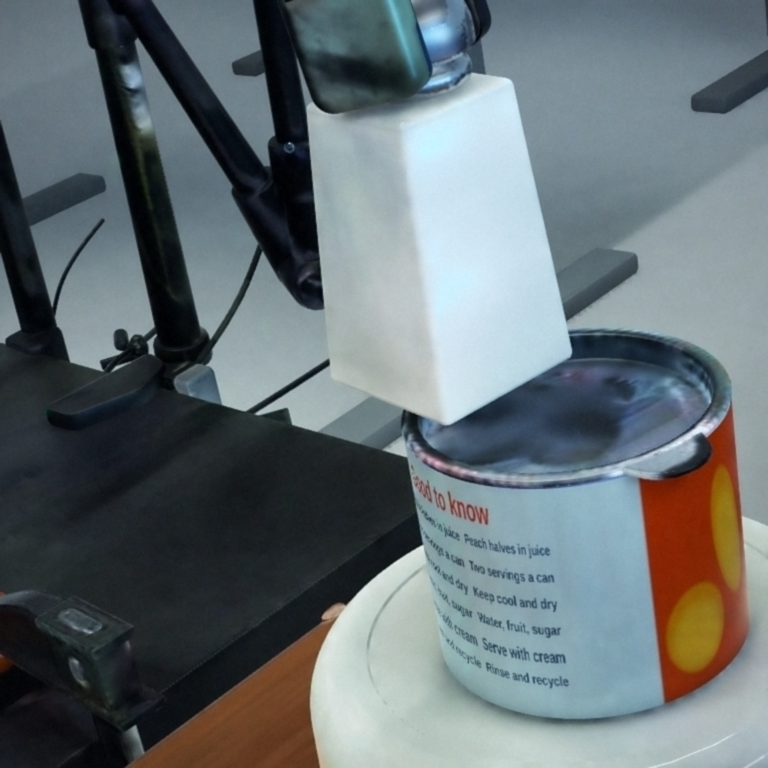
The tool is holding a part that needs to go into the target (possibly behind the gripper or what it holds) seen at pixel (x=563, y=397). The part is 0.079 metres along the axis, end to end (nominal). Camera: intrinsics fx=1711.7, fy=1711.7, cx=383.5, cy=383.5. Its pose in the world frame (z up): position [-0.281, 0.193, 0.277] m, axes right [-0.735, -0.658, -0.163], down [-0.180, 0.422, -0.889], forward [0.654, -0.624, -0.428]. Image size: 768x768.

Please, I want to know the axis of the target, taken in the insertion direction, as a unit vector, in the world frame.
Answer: [0.00, 0.00, -1.00]
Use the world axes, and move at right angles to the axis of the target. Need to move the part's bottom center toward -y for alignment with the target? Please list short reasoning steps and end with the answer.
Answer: Move to the right ≈ 21.0 mm, along [-0.75, -0.67, 0.00]
Move further from the camera ≈ -7.7 mm, along [0.67, -0.75, 0.00]
y: 21.0 × -0.67 + -7.7 × -0.75 = -8.3 mm
=> Yes
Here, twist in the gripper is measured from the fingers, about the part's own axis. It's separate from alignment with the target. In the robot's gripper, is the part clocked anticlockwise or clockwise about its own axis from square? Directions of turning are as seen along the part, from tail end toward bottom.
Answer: Clockwise
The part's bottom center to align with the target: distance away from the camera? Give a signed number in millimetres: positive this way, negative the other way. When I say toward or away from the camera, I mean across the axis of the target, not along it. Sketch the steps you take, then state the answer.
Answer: Bottom at (451, 369), target at (563, 397)
Gap along the axis ≈ 5.9 mm
Pushed straight in, it lands at (455, 396)
Its miss has a component of 17.2 px further from the camera
Scale that way ≈ 2.25 px/mm
Offset = 17.2 / 2.25 = 7.6 mm
=> -7.6
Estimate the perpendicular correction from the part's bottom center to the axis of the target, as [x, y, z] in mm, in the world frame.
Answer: [-20.7, -8.3, 0.0]
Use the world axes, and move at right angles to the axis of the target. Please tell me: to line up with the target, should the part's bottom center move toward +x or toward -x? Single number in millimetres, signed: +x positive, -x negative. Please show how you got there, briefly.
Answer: Move to the right ≈ 21.0 mm, along [-0.75, -0.67, 0.00]
Move further from the camera ≈ -7.7 mm, along [0.67, -0.75, 0.00]
x: 21.0 × -0.75 + -7.7 × 0.67 = -20.9 mm
=> -20.9
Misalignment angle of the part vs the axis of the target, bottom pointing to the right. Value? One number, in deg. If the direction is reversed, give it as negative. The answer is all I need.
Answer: -1
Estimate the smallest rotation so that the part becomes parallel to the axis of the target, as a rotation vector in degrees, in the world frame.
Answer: [0, 2, 0]
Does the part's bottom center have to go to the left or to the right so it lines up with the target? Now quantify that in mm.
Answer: Right, 21.0 mm
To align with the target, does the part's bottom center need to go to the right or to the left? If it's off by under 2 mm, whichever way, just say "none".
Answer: Right
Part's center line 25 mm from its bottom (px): (435, 254)
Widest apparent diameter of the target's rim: 296 px
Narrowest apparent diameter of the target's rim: 133 px
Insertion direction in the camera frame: [0.16, 0.89, 0.43]
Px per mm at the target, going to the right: 5.1
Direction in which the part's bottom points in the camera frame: [0.14, 0.88, 0.44]
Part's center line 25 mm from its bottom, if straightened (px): (432, 254)
